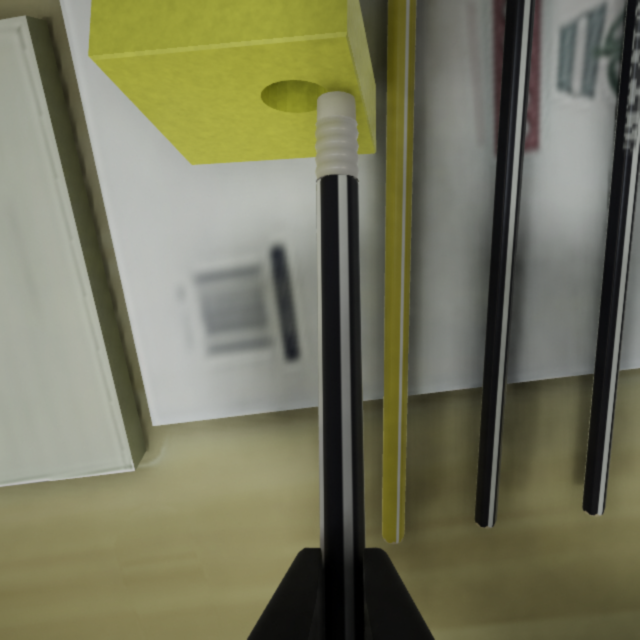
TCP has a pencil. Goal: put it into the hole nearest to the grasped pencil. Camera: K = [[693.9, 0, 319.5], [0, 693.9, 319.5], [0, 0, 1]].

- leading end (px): (336, 97)
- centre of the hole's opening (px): (295, 97)
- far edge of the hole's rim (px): (296, 112)
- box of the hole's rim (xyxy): [261, 80, 329, 112]
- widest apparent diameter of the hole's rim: 69 px
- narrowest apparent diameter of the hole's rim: 33 px
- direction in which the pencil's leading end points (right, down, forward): [-0.01, -0.99, 0.15]
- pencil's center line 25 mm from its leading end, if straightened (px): (335, 237)
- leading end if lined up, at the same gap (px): (295, 98)
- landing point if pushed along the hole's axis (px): (336, 95)
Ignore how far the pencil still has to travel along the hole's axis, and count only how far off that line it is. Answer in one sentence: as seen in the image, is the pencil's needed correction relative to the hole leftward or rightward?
Its needed correction is leftward.
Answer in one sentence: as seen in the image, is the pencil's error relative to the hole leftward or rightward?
Its error is rightward.
